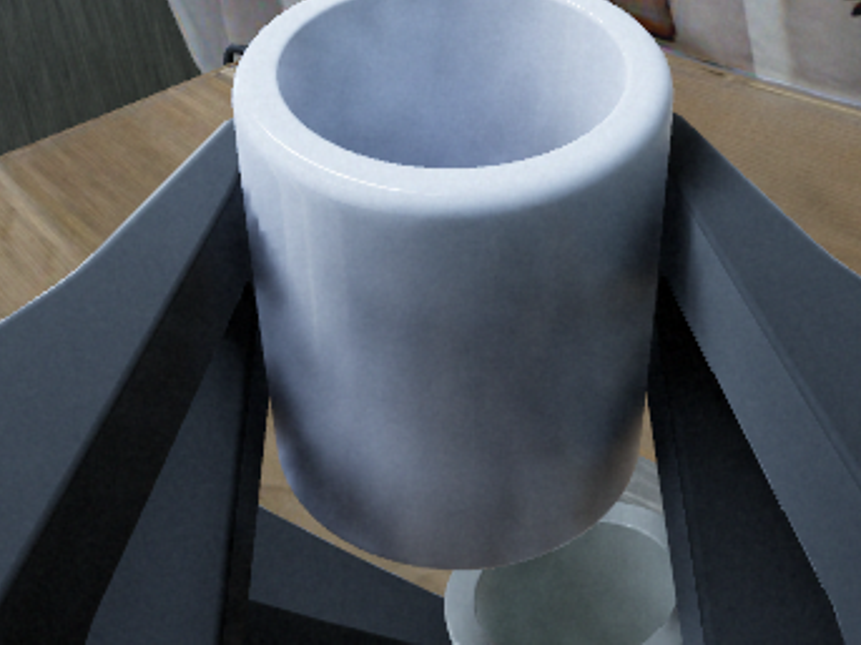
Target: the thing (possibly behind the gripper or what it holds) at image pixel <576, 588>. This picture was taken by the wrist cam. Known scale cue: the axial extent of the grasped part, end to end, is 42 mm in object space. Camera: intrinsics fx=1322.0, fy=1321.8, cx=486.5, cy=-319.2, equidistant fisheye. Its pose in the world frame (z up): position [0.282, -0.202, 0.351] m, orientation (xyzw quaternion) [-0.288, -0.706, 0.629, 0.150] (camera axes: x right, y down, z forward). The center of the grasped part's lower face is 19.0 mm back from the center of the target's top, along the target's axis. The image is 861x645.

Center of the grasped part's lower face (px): (458, 435)
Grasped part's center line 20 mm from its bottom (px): (455, 282)
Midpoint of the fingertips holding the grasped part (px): (453, 168)
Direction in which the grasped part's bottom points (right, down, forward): [0.00, 0.96, 0.27]
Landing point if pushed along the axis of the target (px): (489, 566)
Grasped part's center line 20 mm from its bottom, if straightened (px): (420, 268)

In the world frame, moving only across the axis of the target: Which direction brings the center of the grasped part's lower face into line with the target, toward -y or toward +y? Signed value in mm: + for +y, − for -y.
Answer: 8.6

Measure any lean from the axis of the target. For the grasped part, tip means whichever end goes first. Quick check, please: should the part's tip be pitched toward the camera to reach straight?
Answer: Yes

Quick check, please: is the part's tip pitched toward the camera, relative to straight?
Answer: No

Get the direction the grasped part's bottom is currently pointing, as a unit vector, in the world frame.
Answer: [0.05, -0.18, -0.98]

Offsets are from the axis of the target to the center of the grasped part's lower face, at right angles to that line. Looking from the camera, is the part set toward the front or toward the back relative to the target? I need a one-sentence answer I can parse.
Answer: It is set toward the back.

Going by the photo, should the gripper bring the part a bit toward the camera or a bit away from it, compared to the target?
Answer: A bit toward the camera, 5.5 mm.

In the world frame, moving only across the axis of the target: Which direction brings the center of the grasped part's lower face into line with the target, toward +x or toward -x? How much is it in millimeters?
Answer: -x, 4.0 mm

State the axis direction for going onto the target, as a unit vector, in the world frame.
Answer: [0.00, 0.00, -1.00]

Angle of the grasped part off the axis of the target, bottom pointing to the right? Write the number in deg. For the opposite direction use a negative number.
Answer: -8

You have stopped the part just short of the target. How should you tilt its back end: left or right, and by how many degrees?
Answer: Left, 8°
